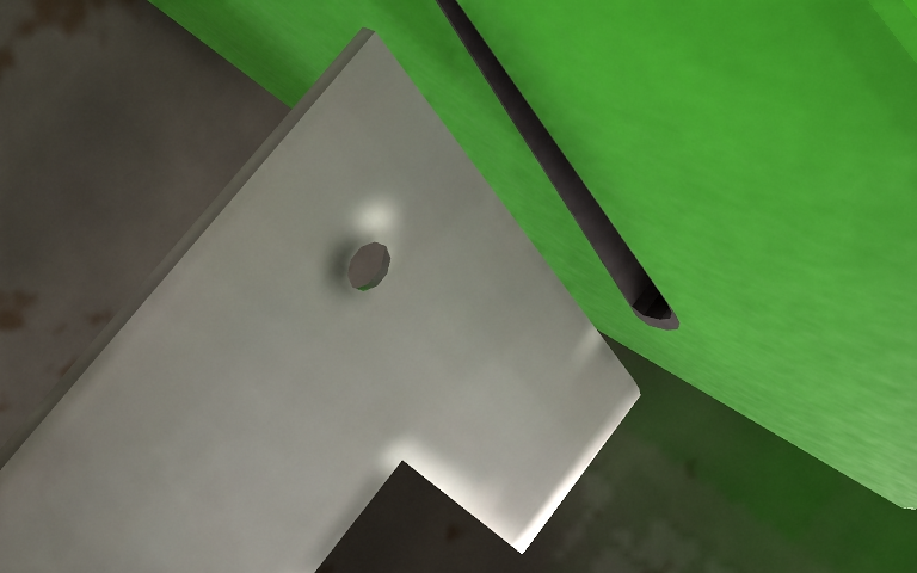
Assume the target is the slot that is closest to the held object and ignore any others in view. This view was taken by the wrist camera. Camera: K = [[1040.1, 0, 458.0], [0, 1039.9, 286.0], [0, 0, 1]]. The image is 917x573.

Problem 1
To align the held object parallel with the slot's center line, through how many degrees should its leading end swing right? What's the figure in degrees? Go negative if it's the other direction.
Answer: -1
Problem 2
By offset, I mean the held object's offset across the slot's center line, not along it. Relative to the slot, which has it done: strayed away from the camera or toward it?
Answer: toward
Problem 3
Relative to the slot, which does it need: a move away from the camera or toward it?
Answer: away
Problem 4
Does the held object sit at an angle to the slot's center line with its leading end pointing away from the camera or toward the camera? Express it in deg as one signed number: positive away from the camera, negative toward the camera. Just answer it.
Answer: 1
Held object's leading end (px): [545, 268]
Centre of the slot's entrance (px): [578, 188]
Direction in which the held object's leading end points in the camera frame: [0.62, -0.77, 0.16]
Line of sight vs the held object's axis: 77°
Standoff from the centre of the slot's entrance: 10 mm
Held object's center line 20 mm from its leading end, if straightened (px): [378, 486]
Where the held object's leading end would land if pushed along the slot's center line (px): [623, 167]
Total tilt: 1°
